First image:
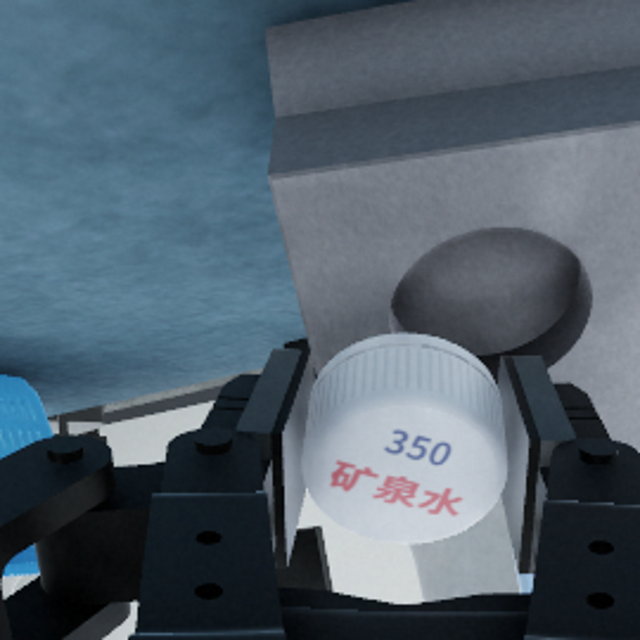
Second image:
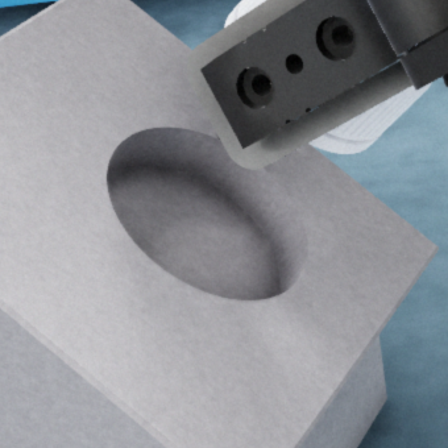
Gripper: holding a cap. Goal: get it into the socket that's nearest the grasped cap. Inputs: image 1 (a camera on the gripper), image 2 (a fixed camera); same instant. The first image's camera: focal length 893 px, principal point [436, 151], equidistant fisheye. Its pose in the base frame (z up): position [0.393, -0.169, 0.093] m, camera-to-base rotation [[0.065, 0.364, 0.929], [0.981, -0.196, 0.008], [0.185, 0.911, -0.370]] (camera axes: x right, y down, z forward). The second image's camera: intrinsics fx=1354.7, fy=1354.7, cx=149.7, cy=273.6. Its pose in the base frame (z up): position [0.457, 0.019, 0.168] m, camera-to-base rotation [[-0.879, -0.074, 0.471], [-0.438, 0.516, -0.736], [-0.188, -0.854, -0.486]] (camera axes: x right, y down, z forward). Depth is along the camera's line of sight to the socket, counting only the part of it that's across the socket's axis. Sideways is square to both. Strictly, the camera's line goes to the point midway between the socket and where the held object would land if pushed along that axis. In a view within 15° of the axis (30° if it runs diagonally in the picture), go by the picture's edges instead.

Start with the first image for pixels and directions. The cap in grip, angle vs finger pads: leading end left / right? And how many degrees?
0°

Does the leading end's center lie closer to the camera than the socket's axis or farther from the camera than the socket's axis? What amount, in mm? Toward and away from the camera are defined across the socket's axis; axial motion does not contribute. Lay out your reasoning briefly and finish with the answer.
The first image: leading end at [405, 412], socket at [492, 313]
The second image: leading end at [301, 78], socket at [209, 210]
Let g be the gap along the axis, d the offset away from the first image's camera, and s the offset to the right in the first image
s ≈ -18.4 mm
In the first image it looks 13.1 mm out along the axis: 0.63 g + 0.77 d + 0.07 s = 13.1
In the second image it looks -0.1 mm across the axis (right is positive): -1.0 d - 0.09 s = -0.1
Solving: g = 20.7 mm, d = 1.8 mm
Answer: Farther, 1.8 mm

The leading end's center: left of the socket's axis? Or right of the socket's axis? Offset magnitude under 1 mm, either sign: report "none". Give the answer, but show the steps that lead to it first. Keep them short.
Leading end at [405, 412], socket at [492, 313]
Gap along the axis ≈ 20.4 mm
Pushed straight in, it lands at [397, 337]
Its miss has a component of 97.8 px left
Scale that way ≈ 5.32 px/mm
Offset = 97.8 / 5.32 = 18.4 mm
Answer: Left

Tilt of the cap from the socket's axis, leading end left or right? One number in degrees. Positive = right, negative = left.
4

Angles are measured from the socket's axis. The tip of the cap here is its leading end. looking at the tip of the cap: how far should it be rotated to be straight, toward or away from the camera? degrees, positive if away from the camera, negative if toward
-8°

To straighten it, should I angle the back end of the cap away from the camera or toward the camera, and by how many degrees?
Away from the camera, 8 degrees
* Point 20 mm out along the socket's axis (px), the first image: [510, 385]
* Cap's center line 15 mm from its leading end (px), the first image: [404, 469]
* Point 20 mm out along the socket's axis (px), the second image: [265, 131]
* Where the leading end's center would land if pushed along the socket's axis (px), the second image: [245, 157]

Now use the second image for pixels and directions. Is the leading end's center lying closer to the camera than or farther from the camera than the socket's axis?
Farther
